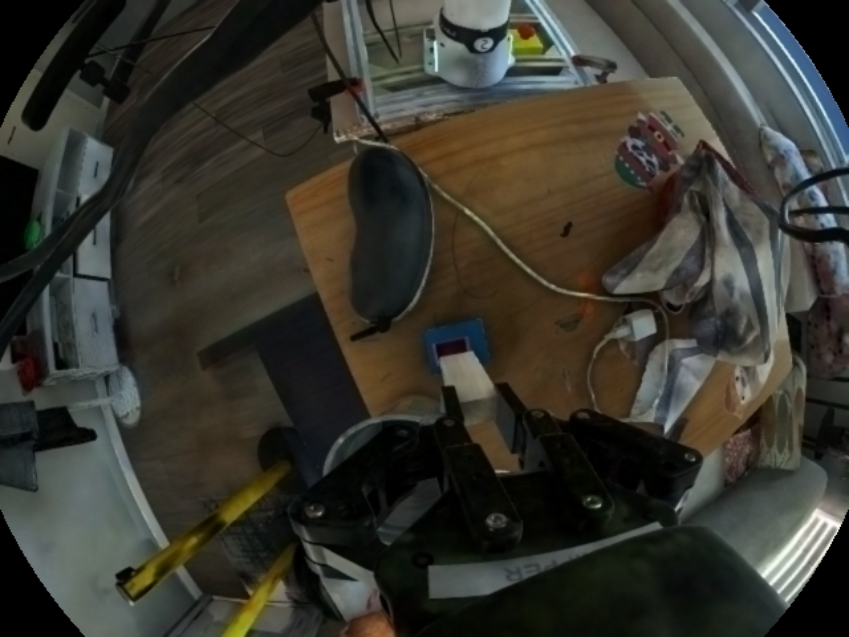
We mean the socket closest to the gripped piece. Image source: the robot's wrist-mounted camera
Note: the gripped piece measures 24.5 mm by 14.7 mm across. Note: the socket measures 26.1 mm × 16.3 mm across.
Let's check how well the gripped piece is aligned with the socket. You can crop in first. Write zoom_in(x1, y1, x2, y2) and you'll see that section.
zoom_in(390, 290, 530, 430)
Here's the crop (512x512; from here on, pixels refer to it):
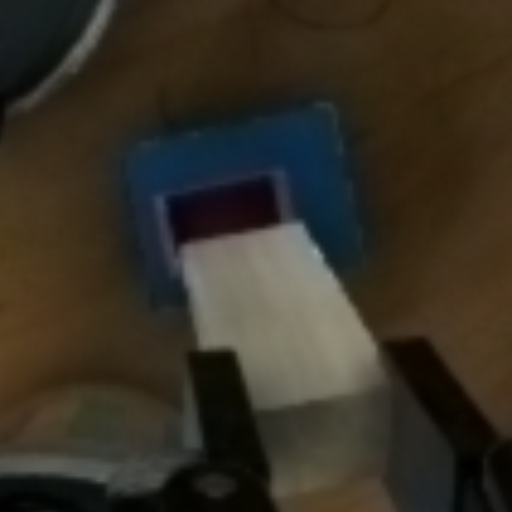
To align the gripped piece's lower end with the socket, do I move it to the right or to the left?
Left
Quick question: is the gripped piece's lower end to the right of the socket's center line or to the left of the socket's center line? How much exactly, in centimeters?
Right, 0.32 cm
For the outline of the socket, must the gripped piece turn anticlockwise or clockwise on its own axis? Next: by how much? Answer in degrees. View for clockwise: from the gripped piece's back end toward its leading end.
Anticlockwise, 3°
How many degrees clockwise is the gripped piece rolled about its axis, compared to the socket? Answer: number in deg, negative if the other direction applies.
+3
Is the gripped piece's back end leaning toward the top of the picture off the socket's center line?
No
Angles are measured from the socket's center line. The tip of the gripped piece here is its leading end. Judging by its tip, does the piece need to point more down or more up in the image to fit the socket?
down
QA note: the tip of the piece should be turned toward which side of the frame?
Right
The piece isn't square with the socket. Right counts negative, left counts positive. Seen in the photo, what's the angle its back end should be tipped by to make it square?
5°
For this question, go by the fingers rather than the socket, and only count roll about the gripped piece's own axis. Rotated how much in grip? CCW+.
+8°
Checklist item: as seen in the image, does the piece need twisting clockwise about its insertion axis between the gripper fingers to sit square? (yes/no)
Yes
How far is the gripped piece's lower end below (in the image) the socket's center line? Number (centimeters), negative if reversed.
+0.72
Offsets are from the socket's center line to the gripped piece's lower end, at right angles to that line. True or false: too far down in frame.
True
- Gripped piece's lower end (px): [245, 266]
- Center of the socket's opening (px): [226, 222]
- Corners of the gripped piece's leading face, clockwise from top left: [179, 243], [301, 220], [310, 289], [191, 311]
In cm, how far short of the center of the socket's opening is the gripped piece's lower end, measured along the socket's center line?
Unclear when looking along the axis: roughly 0.70 to 3.30 cm. A look from the side would help.
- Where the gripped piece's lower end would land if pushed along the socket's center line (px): [241, 256]
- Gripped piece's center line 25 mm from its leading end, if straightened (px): [252, 283]
